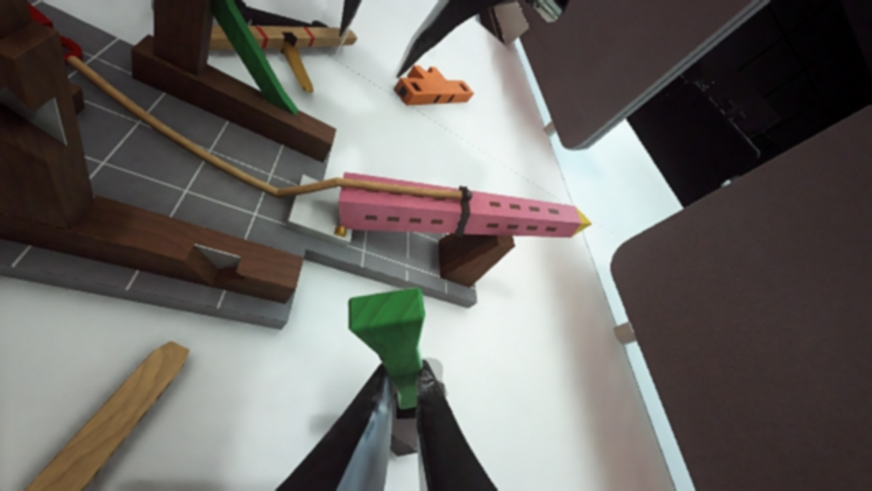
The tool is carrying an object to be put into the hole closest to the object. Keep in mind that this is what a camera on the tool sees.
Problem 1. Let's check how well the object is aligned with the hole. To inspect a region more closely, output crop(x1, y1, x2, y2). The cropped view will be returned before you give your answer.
crop(350, 320, 490, 460)
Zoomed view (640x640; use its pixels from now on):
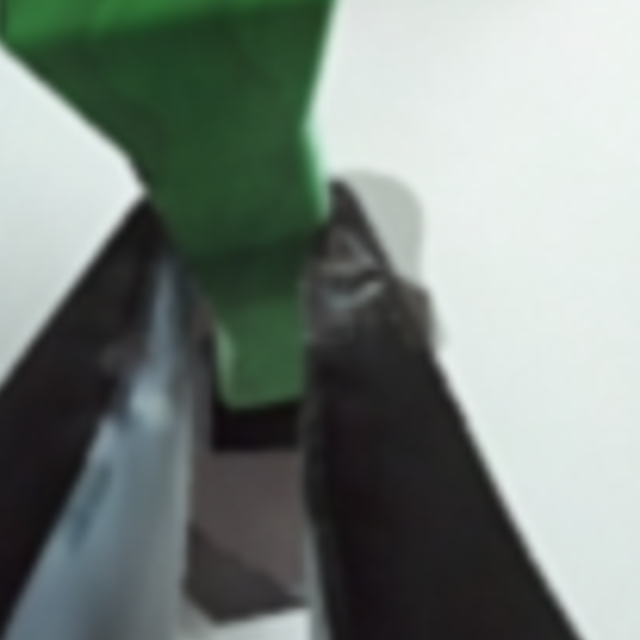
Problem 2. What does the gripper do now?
Roll the object 7 degrees clockwise, as seen from its back end. Move the object 2 mm left and 3 mm down in the image. Then slide it straight in.
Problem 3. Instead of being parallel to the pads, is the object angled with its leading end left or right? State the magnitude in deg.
0 degrees
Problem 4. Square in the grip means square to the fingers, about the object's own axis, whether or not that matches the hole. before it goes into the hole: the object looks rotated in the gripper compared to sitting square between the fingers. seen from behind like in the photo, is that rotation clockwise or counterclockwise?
counterclockwise
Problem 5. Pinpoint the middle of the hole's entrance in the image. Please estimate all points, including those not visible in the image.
[287, 389]
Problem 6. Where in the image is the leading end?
[306, 349]
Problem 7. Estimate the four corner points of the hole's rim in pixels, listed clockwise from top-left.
[194, 334], [381, 327], [384, 446], [189, 453]
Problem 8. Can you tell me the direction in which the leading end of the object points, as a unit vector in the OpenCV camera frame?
[0.03, 0.58, 0.81]
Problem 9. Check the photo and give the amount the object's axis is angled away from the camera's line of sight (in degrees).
12
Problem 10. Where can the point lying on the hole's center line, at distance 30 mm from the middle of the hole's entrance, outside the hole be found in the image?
[254, 324]
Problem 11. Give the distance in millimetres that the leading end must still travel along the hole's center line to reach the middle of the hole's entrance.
Hard to tell from nearly end-on: probably 0 to 13 mm. A side view would help.
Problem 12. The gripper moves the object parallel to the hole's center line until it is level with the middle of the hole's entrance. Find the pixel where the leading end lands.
[310, 359]
